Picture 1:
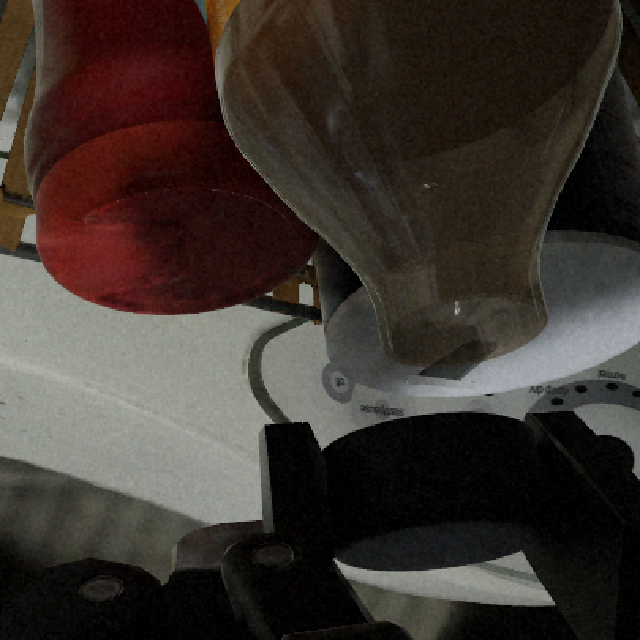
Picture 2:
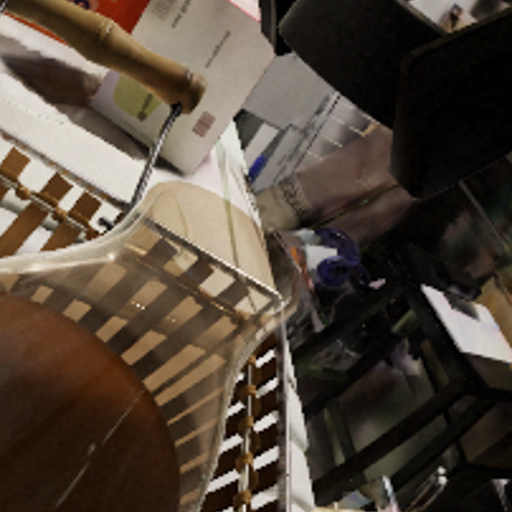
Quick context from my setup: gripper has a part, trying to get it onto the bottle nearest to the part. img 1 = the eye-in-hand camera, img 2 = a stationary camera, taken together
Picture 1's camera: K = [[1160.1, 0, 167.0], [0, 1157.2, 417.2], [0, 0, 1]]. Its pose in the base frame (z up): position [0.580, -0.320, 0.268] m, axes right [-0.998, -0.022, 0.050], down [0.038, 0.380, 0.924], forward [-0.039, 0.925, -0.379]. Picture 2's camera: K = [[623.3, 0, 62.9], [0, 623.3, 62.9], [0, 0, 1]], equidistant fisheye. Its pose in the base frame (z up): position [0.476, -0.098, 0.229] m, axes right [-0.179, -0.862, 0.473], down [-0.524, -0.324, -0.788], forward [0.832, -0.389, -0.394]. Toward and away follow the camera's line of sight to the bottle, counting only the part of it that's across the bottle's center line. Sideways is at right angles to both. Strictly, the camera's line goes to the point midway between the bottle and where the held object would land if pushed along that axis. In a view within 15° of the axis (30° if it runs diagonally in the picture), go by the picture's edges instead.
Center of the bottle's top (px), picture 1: (463, 333)
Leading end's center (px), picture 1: (423, 450)
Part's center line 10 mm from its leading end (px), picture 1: (432, 519)
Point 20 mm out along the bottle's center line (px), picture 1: (483, 450)
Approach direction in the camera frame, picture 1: [-0.05, -0.92, 0.38]
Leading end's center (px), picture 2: (357, 83)
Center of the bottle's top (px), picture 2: (224, 247)
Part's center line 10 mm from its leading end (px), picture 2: (395, 29)
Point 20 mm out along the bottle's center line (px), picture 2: (318, 137)
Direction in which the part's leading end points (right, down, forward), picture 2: [-0.45, 0.79, 0.40]
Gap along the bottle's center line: 25.1 mm
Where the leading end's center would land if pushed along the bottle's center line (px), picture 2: (261, 202)
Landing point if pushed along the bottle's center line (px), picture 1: (400, 290)

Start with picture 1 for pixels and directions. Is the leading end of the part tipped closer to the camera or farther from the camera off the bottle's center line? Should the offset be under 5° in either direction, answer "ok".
ok

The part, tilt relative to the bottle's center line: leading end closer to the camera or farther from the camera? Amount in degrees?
1° closer

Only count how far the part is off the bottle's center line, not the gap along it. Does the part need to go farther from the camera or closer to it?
Farther from the camera, by 18.4 mm.

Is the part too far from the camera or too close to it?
Too close to the camera, by 18.4 mm.

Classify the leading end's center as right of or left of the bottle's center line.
Left
